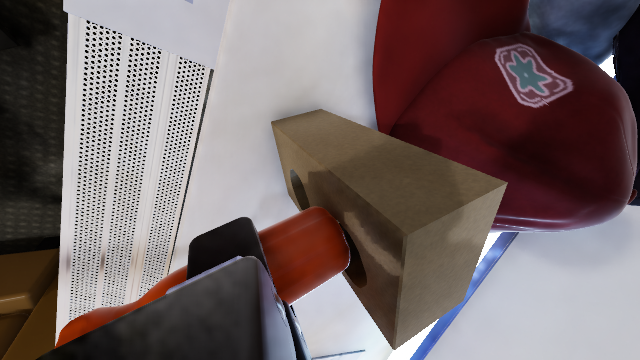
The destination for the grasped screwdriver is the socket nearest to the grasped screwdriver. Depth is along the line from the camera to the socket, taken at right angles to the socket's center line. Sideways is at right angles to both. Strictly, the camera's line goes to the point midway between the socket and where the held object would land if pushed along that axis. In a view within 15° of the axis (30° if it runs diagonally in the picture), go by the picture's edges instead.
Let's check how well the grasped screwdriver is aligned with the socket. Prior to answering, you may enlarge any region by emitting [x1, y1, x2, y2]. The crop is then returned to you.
[230, 150, 440, 360]
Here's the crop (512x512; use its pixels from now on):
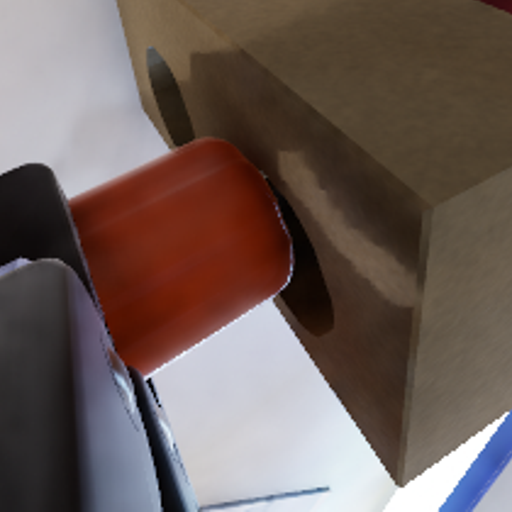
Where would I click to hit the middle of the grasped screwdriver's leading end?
x=256, y=204
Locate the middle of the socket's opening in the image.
x=279, y=249
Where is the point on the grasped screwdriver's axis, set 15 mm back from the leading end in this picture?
x=180, y=245
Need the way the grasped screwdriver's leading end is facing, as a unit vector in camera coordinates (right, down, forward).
[0.86, -0.37, 0.35]
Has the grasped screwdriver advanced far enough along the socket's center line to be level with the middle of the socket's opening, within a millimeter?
Yes
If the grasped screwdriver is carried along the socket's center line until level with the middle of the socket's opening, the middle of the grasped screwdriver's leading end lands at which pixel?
x=259, y=203
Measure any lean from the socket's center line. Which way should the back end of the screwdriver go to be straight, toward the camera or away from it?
Away from the camera, by 2°.
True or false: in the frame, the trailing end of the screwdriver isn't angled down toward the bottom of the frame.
False
